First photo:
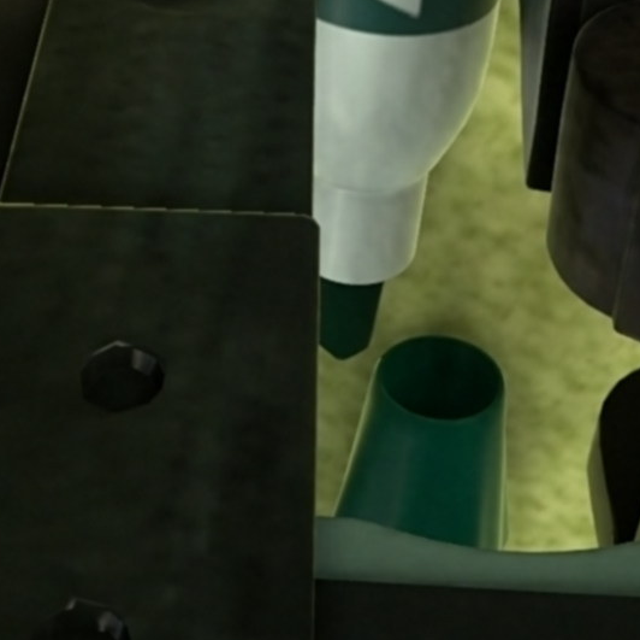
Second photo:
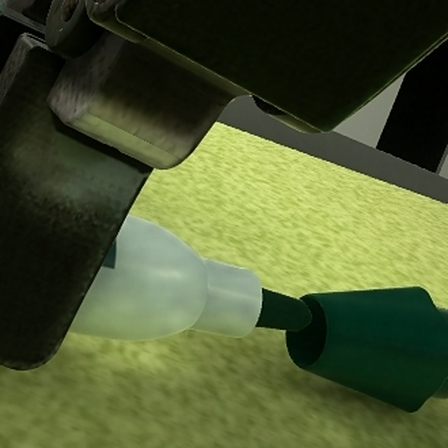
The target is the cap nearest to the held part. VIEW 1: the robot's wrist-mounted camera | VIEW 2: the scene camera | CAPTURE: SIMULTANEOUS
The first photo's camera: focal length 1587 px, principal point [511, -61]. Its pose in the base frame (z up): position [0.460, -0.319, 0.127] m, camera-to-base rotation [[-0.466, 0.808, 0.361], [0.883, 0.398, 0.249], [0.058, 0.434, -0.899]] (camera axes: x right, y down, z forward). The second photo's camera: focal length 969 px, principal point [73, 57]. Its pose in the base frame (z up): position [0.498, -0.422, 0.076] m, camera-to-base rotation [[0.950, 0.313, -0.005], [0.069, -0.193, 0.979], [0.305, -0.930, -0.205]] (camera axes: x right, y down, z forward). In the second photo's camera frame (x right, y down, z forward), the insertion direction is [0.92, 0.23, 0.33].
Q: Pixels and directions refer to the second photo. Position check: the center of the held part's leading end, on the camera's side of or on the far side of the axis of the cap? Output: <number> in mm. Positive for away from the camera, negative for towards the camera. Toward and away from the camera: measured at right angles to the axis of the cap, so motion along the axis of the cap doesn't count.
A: -12

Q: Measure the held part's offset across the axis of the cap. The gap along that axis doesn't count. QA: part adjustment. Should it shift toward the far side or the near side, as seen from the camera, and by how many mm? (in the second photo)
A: Far side, 12 mm

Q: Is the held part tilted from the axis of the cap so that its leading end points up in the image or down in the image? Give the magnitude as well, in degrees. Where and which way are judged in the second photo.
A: 2.3° down

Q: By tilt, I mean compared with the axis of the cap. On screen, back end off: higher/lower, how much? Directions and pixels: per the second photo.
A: Higher, 2.3°

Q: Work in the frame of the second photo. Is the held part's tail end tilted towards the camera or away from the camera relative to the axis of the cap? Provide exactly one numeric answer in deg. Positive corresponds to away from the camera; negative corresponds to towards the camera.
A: -1.4

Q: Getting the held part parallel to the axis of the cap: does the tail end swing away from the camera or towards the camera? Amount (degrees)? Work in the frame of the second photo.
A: 1.4° away
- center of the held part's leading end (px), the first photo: [341, 353]
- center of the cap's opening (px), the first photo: [440, 377]
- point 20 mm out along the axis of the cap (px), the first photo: [468, 198]
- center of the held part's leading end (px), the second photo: [309, 317]
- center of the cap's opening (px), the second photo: [306, 331]
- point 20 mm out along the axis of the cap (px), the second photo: [200, 314]
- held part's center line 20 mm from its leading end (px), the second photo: [195, 293]
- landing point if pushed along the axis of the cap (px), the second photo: [352, 325]
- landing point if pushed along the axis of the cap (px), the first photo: [333, 425]

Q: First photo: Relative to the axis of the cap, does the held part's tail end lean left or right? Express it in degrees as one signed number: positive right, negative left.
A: 0.0

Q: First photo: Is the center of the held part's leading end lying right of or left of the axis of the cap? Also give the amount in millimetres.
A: 9 mm left

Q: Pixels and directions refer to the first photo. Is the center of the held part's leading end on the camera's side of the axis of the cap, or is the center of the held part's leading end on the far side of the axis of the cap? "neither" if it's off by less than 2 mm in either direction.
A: camera's side

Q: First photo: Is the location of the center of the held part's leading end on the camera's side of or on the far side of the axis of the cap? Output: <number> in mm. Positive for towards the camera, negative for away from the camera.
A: 8
